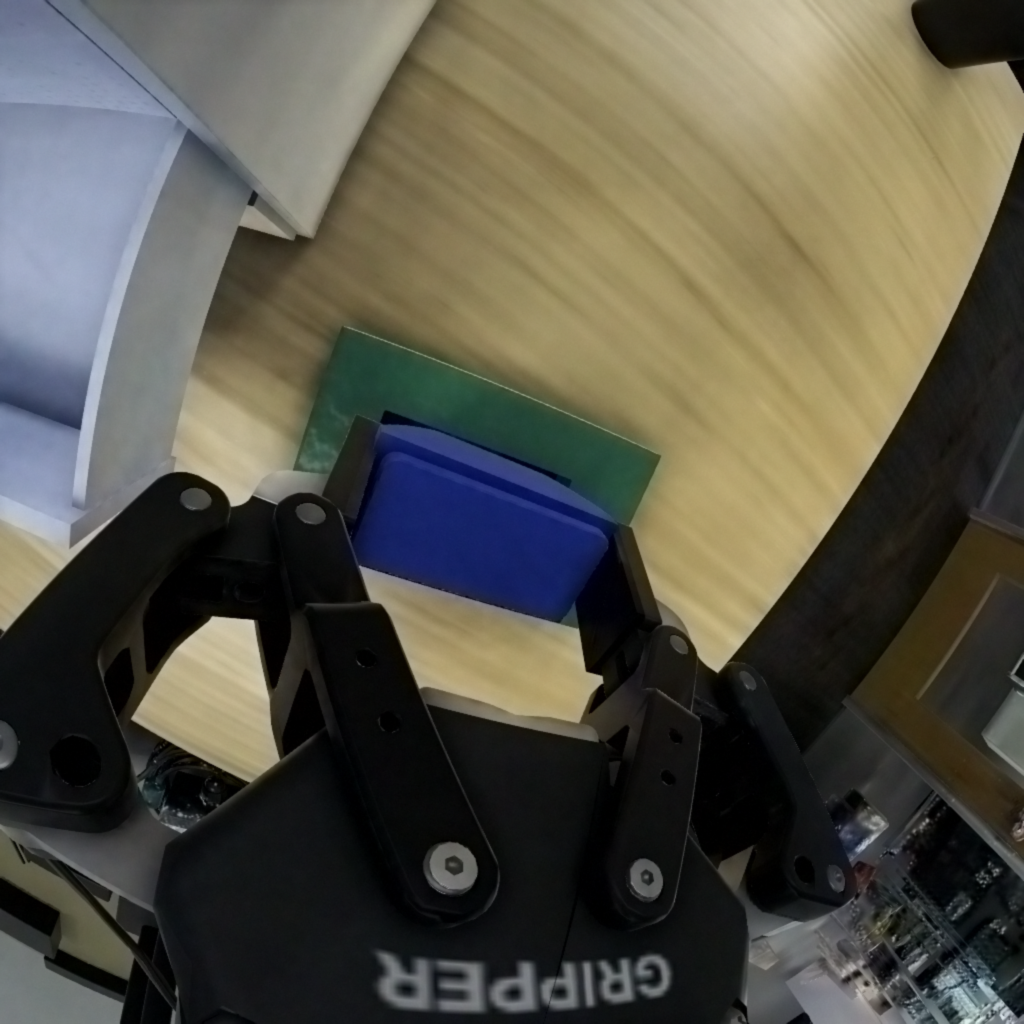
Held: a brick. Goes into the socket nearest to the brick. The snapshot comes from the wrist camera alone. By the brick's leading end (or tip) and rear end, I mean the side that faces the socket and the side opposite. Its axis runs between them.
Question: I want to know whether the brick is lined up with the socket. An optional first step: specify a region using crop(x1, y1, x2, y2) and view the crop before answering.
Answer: crop(290, 290, 690, 690)
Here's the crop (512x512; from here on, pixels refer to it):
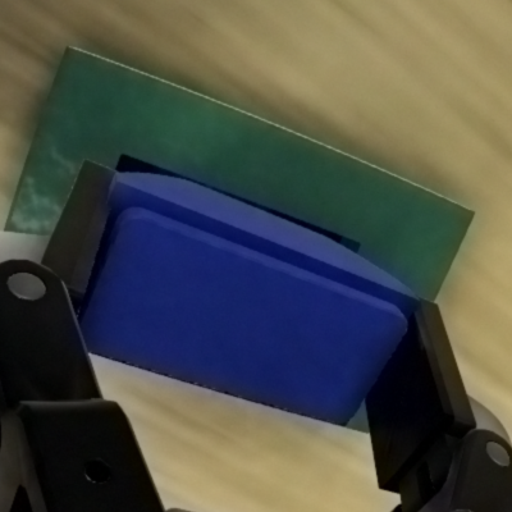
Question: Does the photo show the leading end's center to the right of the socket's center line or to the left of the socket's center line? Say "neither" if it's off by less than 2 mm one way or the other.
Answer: neither
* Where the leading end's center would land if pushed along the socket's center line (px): [215, 244]
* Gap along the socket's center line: 25.7 mm
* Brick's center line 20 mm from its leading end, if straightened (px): [240, 309]
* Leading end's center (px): [227, 276]
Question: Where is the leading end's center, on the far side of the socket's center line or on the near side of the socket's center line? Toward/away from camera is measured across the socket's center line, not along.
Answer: Near side
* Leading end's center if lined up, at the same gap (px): [234, 294]
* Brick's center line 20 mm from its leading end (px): [245, 322]
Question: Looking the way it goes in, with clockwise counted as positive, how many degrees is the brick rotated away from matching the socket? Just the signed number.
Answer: +3
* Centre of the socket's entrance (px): [221, 260]
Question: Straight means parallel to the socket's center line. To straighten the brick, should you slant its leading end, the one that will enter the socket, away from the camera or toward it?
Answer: away
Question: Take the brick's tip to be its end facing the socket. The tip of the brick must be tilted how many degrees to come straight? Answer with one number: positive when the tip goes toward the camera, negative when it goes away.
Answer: -8°
